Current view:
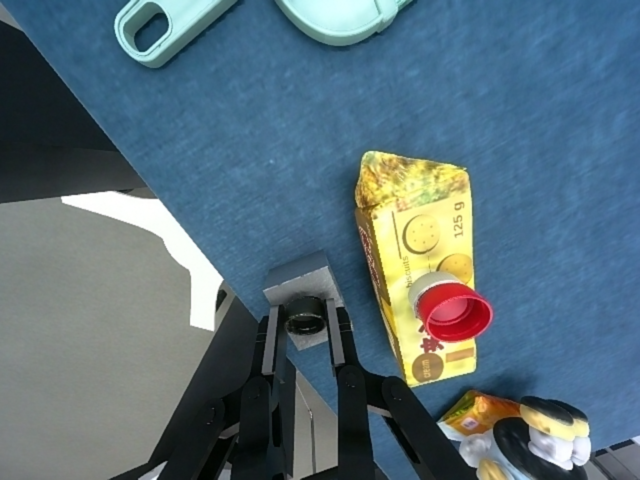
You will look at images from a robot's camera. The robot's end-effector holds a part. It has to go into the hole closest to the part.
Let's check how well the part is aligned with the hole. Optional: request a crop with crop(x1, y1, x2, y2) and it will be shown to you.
crop(240, 250, 350, 360)
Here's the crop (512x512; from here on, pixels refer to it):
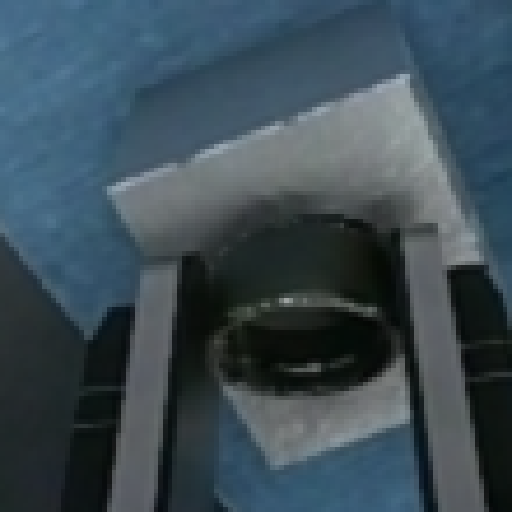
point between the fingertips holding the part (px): (302, 317)
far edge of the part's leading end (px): (304, 319)
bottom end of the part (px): (302, 271)
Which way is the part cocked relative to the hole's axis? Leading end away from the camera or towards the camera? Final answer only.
towards
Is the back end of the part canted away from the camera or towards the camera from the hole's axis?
away
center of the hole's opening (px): (316, 289)
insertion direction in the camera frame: [-0.09, -0.35, 0.93]
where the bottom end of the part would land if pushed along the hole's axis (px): (301, 245)
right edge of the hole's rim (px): (407, 283)
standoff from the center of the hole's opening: 5.8 mm
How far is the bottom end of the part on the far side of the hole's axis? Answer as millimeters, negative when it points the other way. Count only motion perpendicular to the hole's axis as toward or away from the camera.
-8.6
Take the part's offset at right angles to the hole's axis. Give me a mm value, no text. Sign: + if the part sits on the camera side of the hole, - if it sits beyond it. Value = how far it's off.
8.6
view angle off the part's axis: 59.0°
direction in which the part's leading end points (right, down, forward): [-0.08, -0.63, 0.77]
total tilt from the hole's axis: 18.8°
